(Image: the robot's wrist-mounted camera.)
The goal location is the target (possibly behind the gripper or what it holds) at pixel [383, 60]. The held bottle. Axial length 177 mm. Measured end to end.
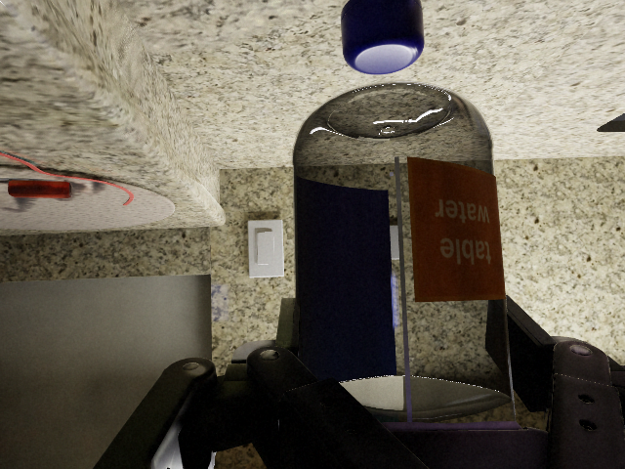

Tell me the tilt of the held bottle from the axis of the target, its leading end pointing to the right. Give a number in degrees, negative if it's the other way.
1
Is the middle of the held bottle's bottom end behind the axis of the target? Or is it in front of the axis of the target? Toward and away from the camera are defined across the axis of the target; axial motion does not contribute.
In front
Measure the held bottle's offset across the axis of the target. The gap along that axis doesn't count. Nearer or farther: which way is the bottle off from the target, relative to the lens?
Nearer
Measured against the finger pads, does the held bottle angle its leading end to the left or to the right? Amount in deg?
0°
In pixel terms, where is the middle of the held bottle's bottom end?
x=387, y=113
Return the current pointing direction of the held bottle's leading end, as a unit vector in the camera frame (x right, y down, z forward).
[-0.02, -0.99, 0.14]
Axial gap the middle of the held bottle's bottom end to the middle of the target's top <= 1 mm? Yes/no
No
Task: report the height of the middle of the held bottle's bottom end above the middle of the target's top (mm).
22.8 mm
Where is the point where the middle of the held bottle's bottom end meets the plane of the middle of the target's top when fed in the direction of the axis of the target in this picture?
x=383, y=54
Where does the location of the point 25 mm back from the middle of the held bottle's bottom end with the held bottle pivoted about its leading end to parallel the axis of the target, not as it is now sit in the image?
x=391, y=181
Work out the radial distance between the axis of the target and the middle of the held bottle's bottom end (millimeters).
4.1 mm
